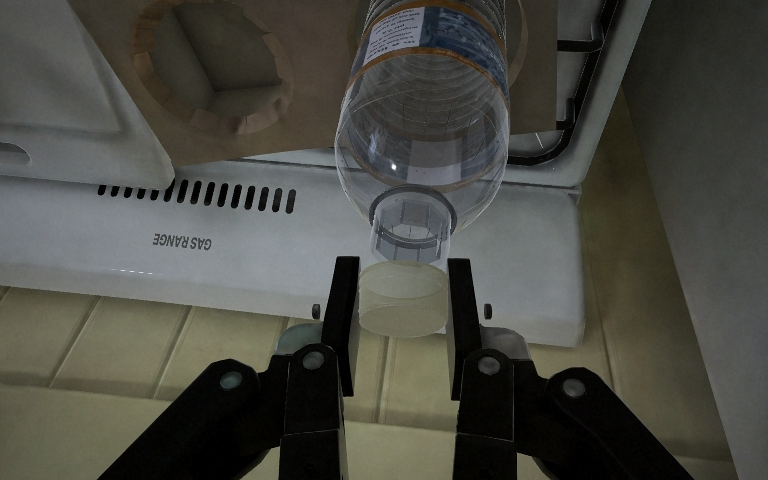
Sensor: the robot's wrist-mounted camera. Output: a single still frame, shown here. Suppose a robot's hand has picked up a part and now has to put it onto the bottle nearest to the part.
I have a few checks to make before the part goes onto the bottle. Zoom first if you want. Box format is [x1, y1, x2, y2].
[330, 210, 490, 370]
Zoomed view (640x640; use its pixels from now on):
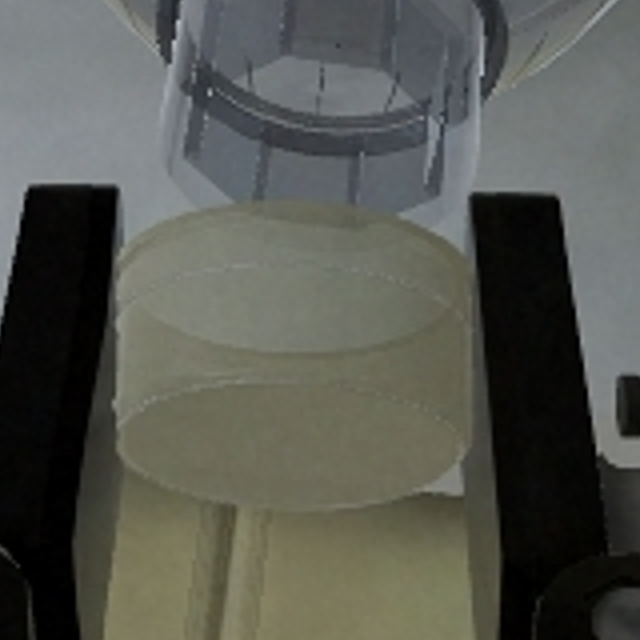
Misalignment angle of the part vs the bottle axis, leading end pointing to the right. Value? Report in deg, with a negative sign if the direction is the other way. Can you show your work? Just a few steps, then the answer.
Leading end at [292, 285]
10 mm back along its center line: [289, 408]
If it were straight, that would be at [279, 394]
The difference has a component of 11.9 px to the right
At about 13.74 px/mm, that's 11.9 / 13.74 = 0.9 mm
Its back end leans asin(0.9 / 10) = 5° that way, so its leading end points to the left
Answer: -5
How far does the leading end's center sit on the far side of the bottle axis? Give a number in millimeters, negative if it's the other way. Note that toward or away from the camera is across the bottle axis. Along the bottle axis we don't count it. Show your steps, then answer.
Leading end at [292, 285], bottle at [317, 141]
Gap along the axis ≈ 10.8 mm
Pushed straight on, it lands at [305, 176]
Its miss has a component of 36.4 px further from the camera
Scale that way ≈ 8.35 px/mm
Offset = 36.4 / 8.35 = 4.4 mm
Answer: 4.4
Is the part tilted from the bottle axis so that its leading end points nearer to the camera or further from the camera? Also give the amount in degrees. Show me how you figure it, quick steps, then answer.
If it were straight, the part would be seen about 53° from end-on
It's seen about 64° from end-on
Its back end leans 64 - 53 = 11° further from the camera, so its leading end points nearer to the camera
Answer: 11° nearer
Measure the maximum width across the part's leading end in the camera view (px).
366
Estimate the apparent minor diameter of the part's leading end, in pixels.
159
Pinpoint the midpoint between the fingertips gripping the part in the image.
[292, 278]
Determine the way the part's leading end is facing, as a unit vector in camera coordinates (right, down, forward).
[0.04, -0.87, 0.50]
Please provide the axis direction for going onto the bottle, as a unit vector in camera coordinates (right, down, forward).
[0.12, -0.74, 0.66]
